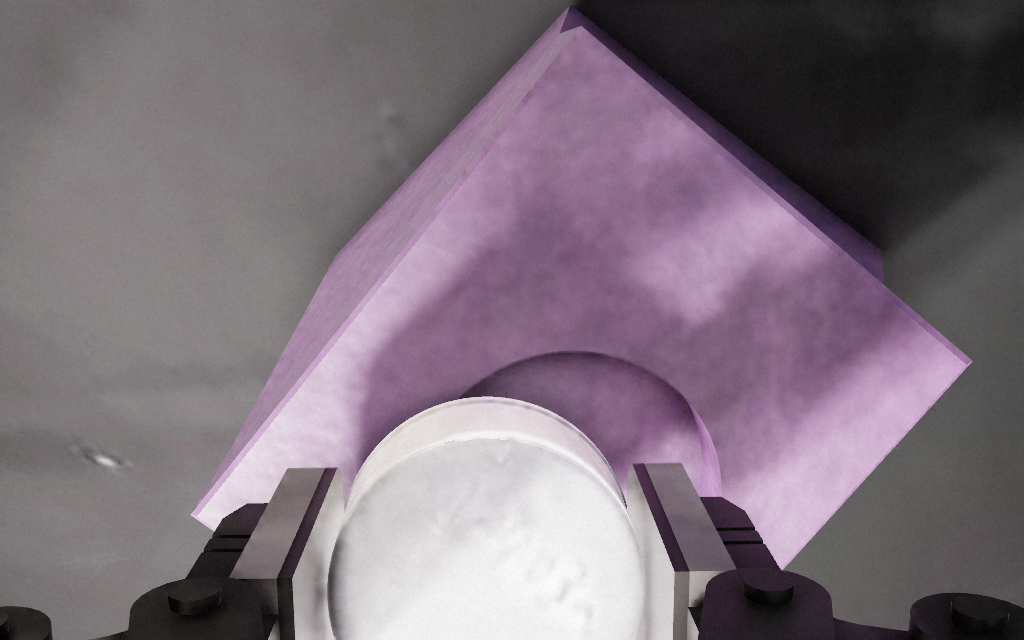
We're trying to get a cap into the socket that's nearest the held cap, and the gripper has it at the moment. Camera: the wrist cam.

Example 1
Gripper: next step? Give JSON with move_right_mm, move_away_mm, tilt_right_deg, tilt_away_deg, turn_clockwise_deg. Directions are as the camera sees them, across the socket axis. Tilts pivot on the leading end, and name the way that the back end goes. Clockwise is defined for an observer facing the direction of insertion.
{"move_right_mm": 12.7, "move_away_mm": -1.2, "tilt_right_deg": 0, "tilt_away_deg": 7, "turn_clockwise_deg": 0}
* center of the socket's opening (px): (568, 500)
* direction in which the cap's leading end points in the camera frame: [-0.04, -0.09, 1.00]
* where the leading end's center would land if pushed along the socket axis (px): (484, 521)
